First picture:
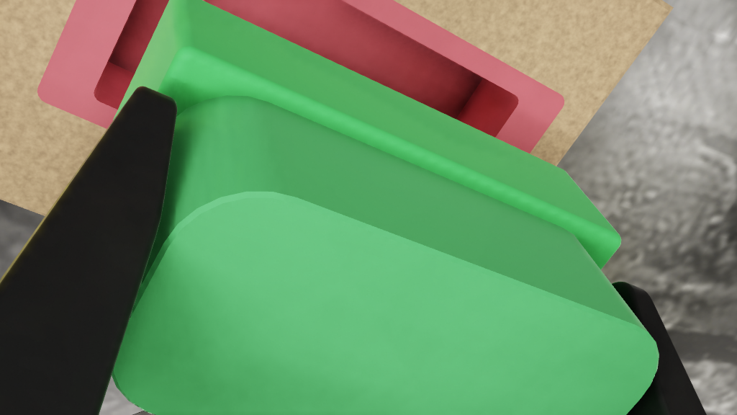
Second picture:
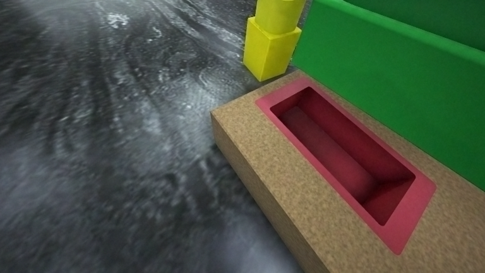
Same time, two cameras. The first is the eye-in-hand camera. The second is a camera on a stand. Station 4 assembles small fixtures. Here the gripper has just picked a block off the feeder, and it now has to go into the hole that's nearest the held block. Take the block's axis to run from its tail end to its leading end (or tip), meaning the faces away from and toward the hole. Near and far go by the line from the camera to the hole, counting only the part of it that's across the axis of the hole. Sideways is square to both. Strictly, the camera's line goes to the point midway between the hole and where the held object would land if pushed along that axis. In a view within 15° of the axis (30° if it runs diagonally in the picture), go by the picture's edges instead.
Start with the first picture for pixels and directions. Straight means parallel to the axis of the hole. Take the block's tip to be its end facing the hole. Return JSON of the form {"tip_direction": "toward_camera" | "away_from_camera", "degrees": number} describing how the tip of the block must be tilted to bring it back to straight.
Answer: {"tip_direction": "away_from_camera", "degrees": 3}

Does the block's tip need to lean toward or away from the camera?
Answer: It needs to lean away from the camera.

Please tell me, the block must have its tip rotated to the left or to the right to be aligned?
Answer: To the right.

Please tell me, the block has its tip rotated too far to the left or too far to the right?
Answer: Too far to the left.

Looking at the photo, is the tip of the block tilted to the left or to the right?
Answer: To the left.

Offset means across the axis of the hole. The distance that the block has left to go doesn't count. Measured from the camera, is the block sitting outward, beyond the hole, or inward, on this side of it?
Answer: Outward

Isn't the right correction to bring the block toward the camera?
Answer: Yes
